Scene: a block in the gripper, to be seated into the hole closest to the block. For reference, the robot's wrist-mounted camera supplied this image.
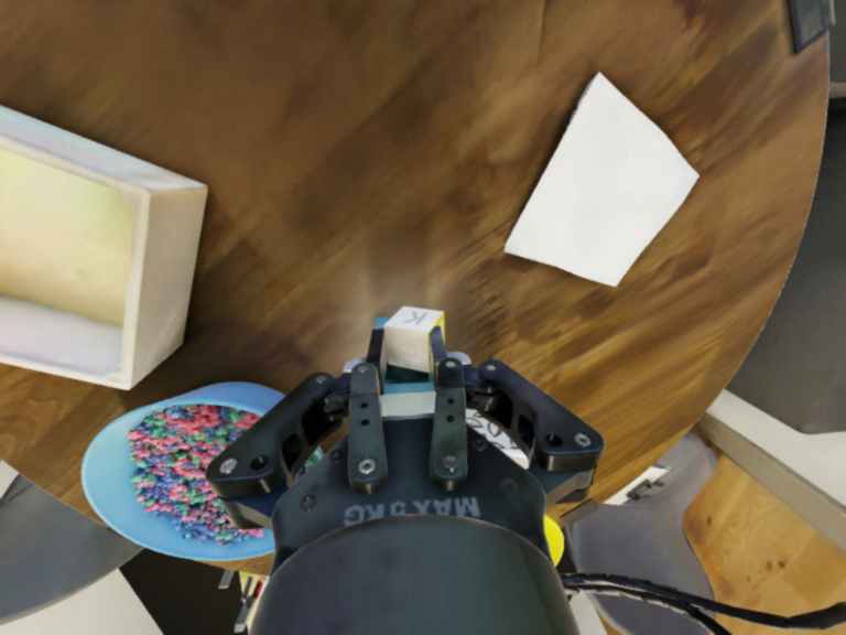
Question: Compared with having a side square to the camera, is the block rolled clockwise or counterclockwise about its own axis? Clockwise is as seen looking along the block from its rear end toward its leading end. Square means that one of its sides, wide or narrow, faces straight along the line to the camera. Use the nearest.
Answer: clockwise

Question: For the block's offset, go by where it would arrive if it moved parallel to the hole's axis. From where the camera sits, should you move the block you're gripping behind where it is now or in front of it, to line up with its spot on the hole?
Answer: In front

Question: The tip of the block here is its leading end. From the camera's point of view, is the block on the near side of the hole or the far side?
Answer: The far side.

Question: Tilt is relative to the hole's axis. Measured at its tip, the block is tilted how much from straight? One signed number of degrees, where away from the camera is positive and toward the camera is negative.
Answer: +4°

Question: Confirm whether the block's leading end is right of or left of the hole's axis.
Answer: right

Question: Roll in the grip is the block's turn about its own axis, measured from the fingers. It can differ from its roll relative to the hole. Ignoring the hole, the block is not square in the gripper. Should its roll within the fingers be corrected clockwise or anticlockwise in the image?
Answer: Anticlockwise

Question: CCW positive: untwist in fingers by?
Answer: +25°

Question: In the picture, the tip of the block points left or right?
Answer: right

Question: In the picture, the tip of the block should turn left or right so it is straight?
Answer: left

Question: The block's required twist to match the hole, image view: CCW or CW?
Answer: CCW

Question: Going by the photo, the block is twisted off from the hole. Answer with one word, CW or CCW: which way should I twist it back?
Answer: CCW
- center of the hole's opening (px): (409, 369)
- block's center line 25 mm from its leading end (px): (415, 323)
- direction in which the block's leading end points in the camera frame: [0.05, 0.89, 0.46]
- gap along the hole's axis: 4 mm
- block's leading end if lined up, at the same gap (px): (409, 364)
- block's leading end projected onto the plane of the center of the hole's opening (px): (417, 361)
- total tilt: 6 deg
